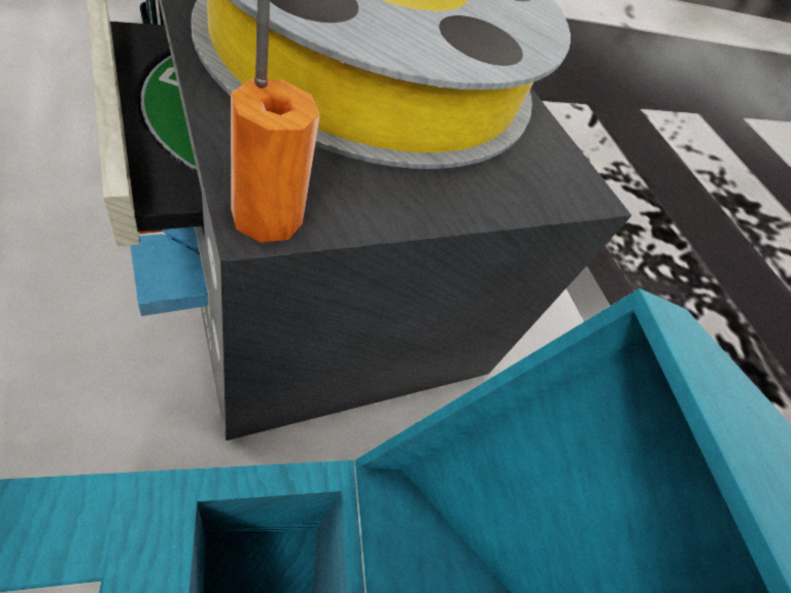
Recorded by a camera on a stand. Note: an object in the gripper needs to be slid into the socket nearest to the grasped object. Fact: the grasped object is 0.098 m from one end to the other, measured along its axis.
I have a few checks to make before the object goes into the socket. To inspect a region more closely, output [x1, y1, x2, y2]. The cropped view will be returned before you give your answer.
[190, 0, 380, 190]
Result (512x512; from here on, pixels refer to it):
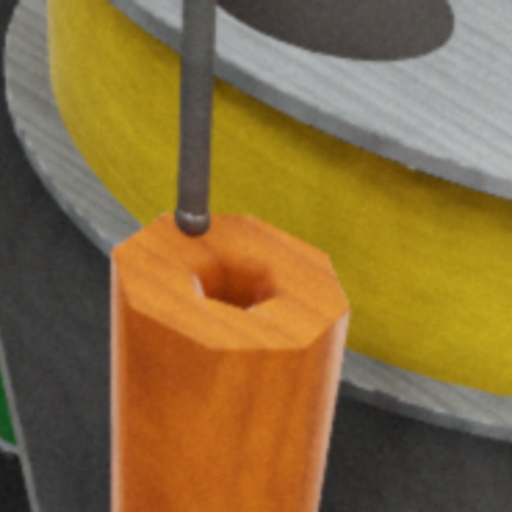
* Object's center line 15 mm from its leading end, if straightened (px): [199, 88]
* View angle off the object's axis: 65°
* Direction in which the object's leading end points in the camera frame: [-0.22, 0.68, 0.70]
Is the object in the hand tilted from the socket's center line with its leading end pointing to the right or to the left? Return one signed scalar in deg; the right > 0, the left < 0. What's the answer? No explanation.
1
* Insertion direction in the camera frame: [-0.26, 0.57, 0.78]
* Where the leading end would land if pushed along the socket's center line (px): [191, 246]
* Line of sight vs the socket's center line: 56°
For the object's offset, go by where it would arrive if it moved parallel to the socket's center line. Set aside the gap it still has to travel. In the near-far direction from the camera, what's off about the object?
It's too far from the camera.
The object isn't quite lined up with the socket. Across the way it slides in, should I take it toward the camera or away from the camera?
toward
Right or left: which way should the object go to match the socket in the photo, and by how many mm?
Right, 4 mm
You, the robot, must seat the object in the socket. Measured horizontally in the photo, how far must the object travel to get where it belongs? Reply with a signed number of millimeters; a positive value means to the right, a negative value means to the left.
+4 mm
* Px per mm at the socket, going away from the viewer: 5.9
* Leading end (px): [192, 235]
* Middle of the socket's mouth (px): [233, 277]
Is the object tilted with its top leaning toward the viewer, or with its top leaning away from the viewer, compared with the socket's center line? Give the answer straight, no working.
Away
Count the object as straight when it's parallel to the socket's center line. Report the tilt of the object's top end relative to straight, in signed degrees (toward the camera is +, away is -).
-8°
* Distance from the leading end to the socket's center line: 6 mm
